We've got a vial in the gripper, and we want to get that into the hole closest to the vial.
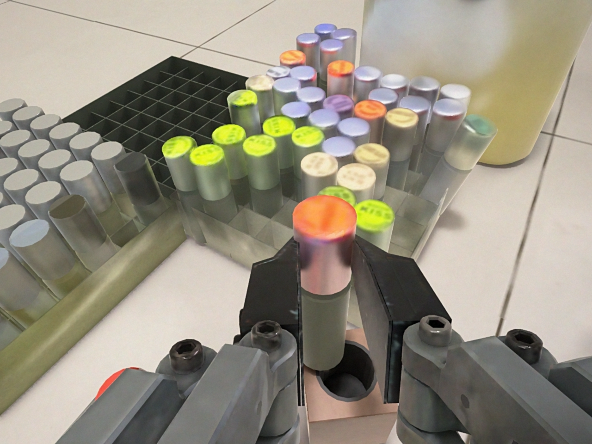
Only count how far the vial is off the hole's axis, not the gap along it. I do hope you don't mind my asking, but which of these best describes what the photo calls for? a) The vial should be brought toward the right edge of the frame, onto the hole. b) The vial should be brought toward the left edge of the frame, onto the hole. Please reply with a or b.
a
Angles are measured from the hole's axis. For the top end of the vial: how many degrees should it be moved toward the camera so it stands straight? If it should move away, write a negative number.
+6°
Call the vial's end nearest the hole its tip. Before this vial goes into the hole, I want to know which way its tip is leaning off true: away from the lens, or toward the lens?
Toward the lens
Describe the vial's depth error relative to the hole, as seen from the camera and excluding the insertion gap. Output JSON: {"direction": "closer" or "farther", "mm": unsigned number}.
{"direction": "farther", "mm": 5.6}
